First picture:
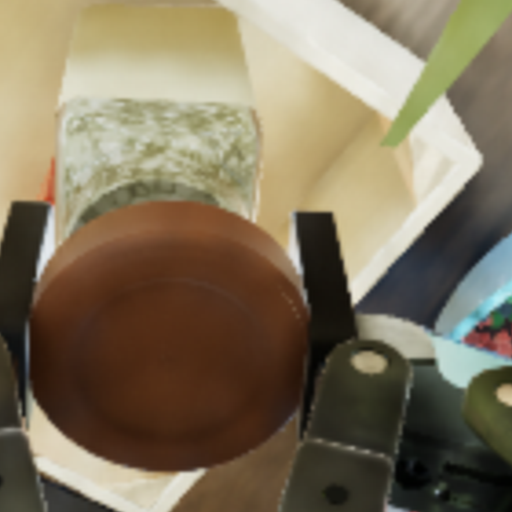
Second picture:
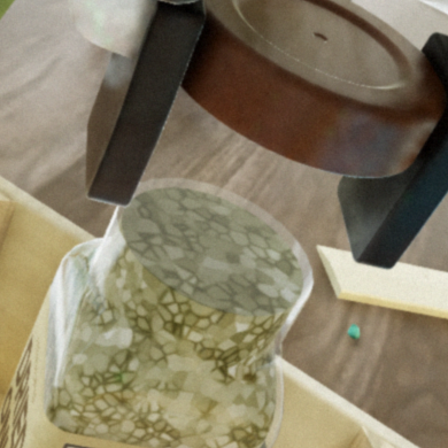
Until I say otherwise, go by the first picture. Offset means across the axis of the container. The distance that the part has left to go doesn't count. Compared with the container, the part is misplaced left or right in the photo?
Right
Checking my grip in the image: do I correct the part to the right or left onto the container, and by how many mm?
Left, 2.3 mm
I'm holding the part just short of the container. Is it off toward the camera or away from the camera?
It's off toward the camera.
